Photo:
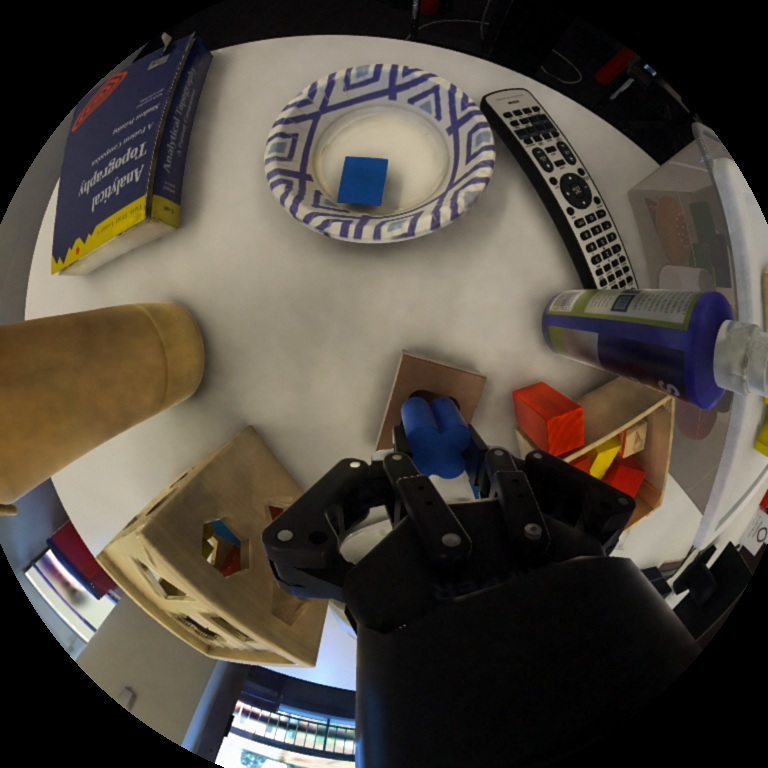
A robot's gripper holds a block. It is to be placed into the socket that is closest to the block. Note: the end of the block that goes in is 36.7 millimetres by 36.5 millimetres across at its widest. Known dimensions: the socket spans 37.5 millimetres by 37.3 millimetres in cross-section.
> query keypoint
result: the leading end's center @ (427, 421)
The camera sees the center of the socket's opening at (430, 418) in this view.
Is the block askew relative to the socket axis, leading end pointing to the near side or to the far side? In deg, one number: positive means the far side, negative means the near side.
-6
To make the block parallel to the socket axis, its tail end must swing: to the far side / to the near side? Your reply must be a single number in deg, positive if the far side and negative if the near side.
-6
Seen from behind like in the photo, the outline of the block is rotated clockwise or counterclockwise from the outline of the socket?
counterclockwise
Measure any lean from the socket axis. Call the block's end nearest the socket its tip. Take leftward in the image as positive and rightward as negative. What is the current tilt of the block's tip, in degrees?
2°
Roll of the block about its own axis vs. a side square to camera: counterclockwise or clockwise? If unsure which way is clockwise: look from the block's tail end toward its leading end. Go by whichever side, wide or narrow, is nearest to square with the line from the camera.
clockwise
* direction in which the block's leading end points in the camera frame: [-0.02, -0.35, 0.94]
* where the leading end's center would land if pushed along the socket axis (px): (426, 419)
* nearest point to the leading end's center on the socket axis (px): (430, 421)
